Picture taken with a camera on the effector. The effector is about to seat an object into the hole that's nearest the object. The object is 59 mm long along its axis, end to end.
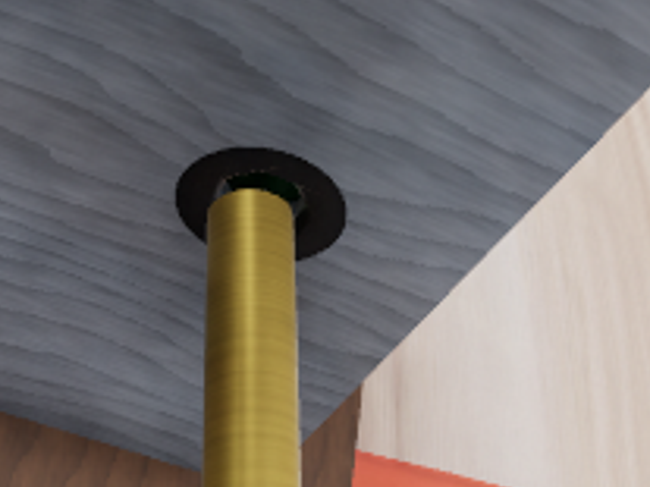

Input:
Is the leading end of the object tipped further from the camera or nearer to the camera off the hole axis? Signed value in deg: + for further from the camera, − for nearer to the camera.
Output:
-2
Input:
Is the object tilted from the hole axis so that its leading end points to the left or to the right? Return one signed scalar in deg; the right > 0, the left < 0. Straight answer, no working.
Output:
-10
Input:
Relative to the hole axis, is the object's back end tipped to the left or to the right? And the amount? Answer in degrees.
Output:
right, 10°
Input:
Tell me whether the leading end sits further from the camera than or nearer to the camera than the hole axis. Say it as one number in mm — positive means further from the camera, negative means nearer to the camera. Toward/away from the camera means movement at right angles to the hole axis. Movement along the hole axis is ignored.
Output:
-8.3
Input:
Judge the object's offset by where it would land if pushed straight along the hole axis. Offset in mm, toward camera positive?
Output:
8.3 mm
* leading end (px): (250,212)
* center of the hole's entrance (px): (261,207)
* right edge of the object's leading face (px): (292,215)
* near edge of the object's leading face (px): (255,185)
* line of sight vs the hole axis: 48°
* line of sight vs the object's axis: 51°
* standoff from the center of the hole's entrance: 8.4 mm
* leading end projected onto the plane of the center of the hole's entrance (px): (263,150)
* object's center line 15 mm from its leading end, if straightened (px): (222,339)
